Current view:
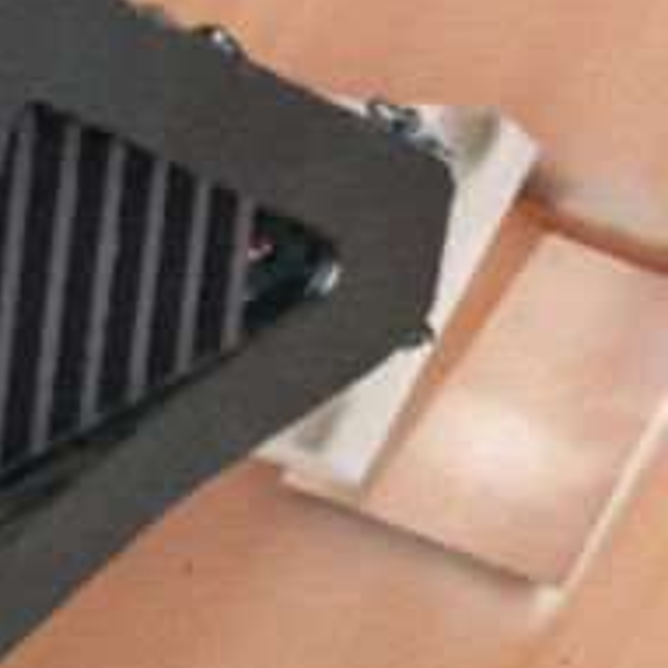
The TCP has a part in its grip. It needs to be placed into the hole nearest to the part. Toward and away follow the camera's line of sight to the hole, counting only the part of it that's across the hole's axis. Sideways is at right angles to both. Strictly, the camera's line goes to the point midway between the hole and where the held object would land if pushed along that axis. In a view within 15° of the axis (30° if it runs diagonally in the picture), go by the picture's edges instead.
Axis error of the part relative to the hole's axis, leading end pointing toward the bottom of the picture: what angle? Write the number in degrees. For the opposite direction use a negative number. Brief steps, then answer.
Leading end at (364, 297)
10 mm back along its center line: (294, 239)
If it were straight, that would be at (291, 241)
The difference has a component of 3.3 px toward the top of the picture
At about 11.9 px/mm, that's 3.3 / 11.9 = 0.3 mm
Its back end leans asin(0.3 / 10) = 2° that way, so its leading end points toward the bottom of the picture
So: 2
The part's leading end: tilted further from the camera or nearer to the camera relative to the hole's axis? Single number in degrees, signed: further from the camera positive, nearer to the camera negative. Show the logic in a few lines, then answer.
If it were straight, the part would be seen about 51° from end-on
It's seen about 50° from end-on
Its back end leans 51 - 50 = 1° nearer to the camera, so its leading end points further from the camera
So: 1
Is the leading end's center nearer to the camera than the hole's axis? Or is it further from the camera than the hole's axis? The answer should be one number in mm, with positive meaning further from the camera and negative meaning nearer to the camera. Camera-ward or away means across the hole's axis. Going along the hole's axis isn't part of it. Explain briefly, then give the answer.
Leading end at (364, 297), hole at (509, 374)
Gap along the axis ≈ 3.2 mm
Pushed straight in, it lands at (387, 315)
Its miss has a component of 132.4 px further from the camera
Scale that way ≈ 7.62 px/mm
Offset = 132.4 / 7.62 = 17.4 mm
So: 17.4
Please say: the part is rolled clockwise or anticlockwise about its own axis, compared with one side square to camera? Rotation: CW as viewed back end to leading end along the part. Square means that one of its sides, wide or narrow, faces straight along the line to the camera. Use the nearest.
Anticlockwise
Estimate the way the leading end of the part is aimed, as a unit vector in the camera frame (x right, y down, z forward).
[0.65, 0.45, 0.61]
